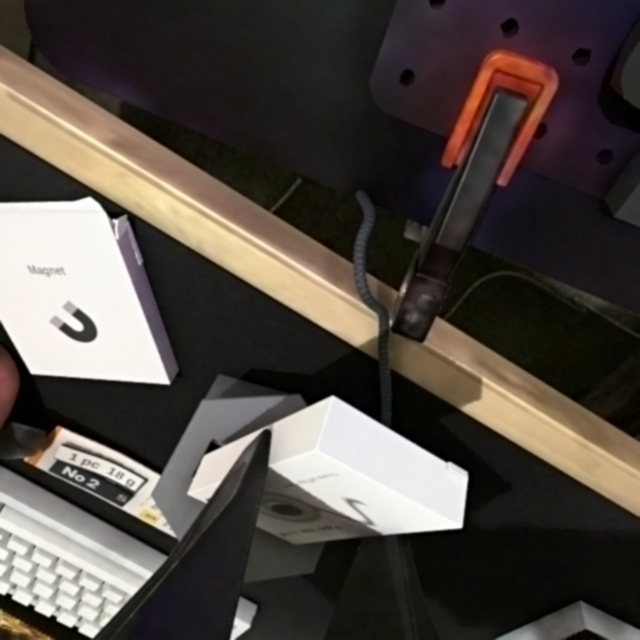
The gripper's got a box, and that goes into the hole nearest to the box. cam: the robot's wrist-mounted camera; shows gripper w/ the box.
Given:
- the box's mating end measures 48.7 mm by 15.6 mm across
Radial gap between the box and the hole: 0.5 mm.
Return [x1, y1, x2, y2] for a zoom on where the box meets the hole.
[90, 260, 470, 640]
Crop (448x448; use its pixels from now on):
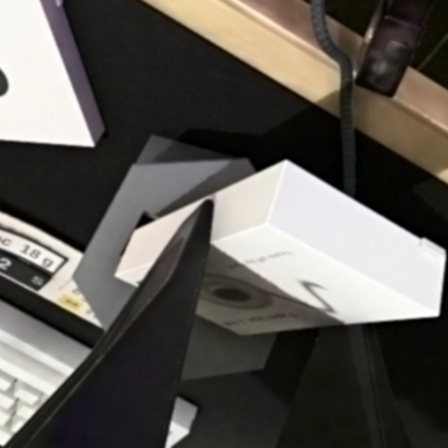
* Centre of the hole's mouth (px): [197, 264]

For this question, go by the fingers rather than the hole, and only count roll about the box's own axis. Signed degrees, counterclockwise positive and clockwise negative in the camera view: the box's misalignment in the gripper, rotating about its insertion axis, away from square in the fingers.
2°

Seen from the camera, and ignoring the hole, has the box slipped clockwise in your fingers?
No
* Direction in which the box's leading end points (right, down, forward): [-0.55, 0.38, 0.75]
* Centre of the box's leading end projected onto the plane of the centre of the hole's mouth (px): [185, 283]
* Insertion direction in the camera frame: [-0.25, 0.27, 0.93]

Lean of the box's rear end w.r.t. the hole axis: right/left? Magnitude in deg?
Right, 19°

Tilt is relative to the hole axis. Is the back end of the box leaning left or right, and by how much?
Right, 19°

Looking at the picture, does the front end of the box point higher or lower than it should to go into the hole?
lower

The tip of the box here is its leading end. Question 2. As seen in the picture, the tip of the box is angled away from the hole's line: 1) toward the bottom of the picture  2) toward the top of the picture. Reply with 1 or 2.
1
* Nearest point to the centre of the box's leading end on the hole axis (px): [200, 265]
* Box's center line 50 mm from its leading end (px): [272, 261]
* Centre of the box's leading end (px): [188, 284]

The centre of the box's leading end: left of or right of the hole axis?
Left

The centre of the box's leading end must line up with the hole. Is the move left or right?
Right
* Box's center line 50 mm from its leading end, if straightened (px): [213, 295]

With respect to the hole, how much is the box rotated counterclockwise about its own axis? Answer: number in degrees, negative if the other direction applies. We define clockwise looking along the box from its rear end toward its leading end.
2

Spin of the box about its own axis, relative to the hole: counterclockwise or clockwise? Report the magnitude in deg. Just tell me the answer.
Counterclockwise, 2°

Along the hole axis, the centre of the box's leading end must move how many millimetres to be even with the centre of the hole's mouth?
Unclear when looking along the axis: about 0 to 18 mm. A side view would settle it.

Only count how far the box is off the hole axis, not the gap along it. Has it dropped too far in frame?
Yes

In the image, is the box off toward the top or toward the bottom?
Bottom
